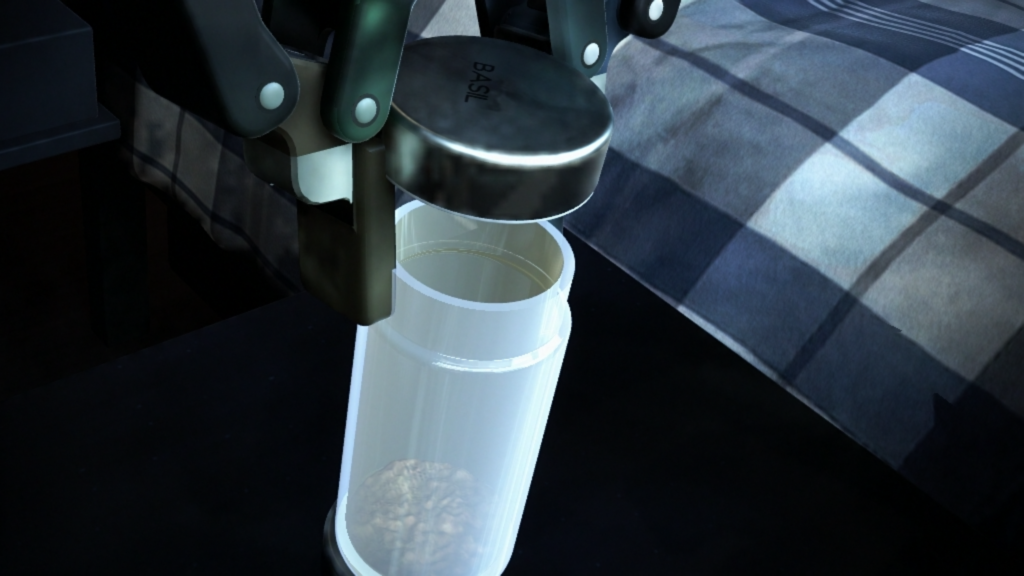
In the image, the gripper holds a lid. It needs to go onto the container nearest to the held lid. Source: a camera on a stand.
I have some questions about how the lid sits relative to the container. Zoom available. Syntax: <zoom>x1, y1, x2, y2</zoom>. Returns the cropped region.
<zoom>200, 50, 590, 440</zoom>
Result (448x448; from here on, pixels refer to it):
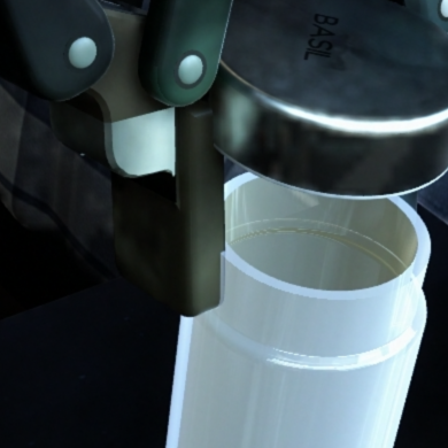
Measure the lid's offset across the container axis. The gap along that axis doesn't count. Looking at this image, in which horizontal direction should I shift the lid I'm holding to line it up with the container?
To the right.
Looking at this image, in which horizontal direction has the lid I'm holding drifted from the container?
To the left.
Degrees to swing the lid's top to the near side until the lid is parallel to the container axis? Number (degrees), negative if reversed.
-1
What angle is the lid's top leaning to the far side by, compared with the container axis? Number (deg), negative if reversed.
-1
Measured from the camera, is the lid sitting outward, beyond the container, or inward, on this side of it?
Outward
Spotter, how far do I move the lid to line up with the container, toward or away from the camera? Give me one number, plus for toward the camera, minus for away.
+4.6 mm
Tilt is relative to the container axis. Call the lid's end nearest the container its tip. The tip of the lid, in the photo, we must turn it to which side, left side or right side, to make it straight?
right
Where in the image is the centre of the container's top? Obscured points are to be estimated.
(319, 227)
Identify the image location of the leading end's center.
(325, 120)
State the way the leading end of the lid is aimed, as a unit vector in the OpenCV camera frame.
[-0.20, 0.77, 0.61]
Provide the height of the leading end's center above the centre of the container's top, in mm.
17.9
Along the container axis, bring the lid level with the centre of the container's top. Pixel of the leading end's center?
(310, 210)
